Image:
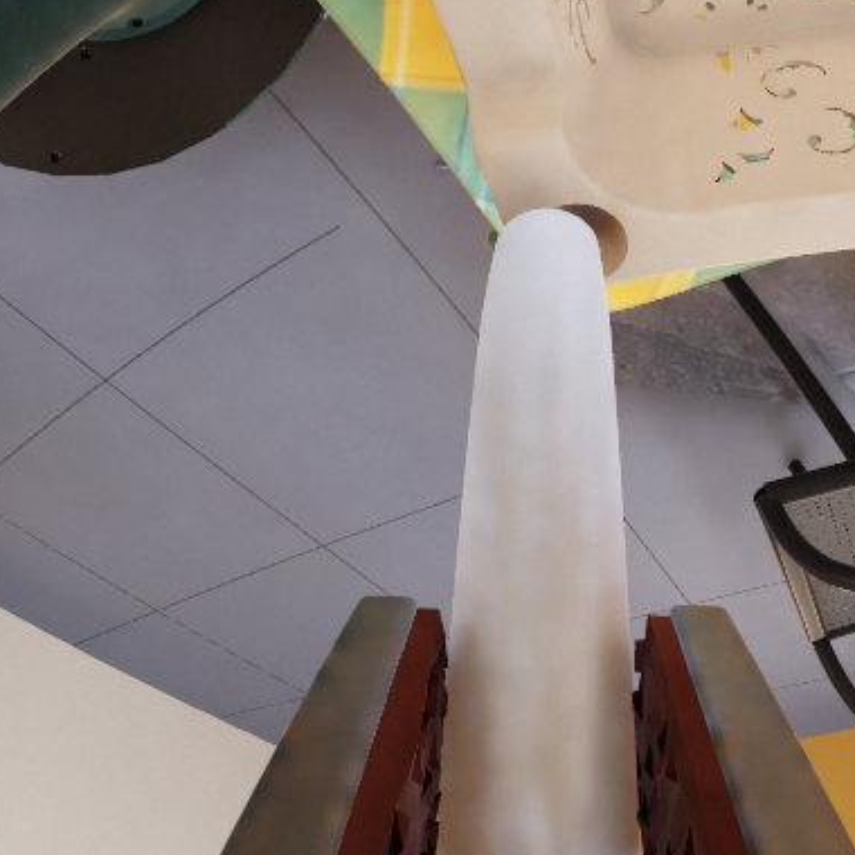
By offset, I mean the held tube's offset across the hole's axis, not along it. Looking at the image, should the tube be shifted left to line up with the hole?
No
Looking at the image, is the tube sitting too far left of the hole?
Yes
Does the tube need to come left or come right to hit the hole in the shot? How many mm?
Right, 4 mm
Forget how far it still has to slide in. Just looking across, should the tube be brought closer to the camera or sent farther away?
farther away
